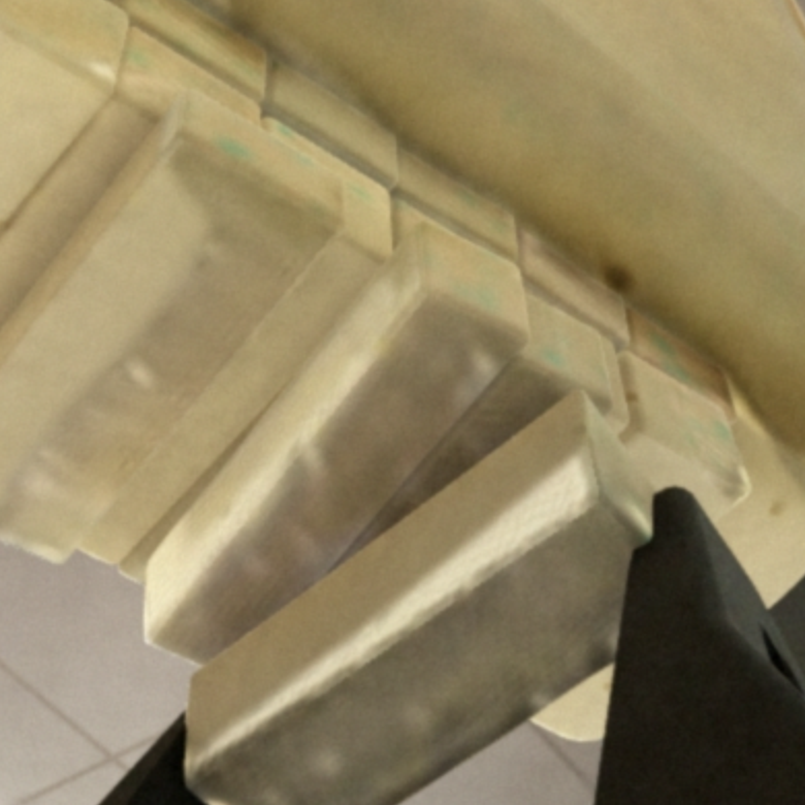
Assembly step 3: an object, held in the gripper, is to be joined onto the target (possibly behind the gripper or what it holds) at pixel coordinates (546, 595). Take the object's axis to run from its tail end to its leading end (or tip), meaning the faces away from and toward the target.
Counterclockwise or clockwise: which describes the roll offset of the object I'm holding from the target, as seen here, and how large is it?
Clockwise, 7°.
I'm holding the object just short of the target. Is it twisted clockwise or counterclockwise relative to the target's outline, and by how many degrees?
Clockwise, 7 degrees.
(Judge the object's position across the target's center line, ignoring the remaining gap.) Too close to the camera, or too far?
Too close.
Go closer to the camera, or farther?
Farther.
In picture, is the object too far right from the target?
No
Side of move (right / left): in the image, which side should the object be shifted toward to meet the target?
Right
